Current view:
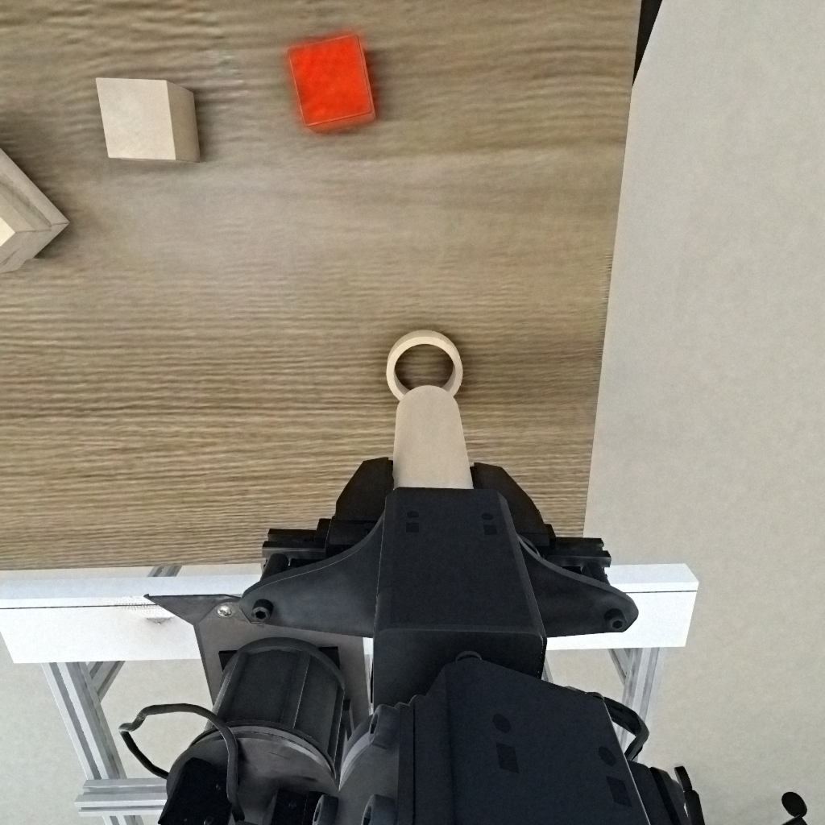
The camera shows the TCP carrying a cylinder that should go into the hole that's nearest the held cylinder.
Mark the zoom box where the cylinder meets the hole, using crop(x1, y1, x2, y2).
crop(320, 300, 520, 500)
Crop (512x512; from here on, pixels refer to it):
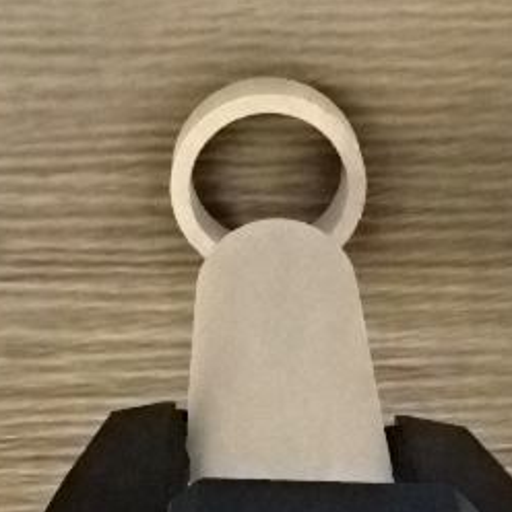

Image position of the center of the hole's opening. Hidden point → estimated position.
[268, 189]

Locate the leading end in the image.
[276, 293]

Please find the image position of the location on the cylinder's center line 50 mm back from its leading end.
[284, 429]

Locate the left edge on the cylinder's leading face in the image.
[196, 299]

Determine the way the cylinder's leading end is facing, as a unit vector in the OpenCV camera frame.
[0.00, -0.40, 0.92]

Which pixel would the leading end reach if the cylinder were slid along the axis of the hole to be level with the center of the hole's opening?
[269, 214]

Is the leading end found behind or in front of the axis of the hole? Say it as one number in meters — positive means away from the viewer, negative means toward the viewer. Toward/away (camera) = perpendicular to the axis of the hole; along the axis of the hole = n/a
+0.0054

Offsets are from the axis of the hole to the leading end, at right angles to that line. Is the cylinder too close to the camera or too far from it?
Too far

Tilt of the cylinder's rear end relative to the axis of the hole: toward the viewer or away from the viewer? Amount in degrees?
away, 1 degree
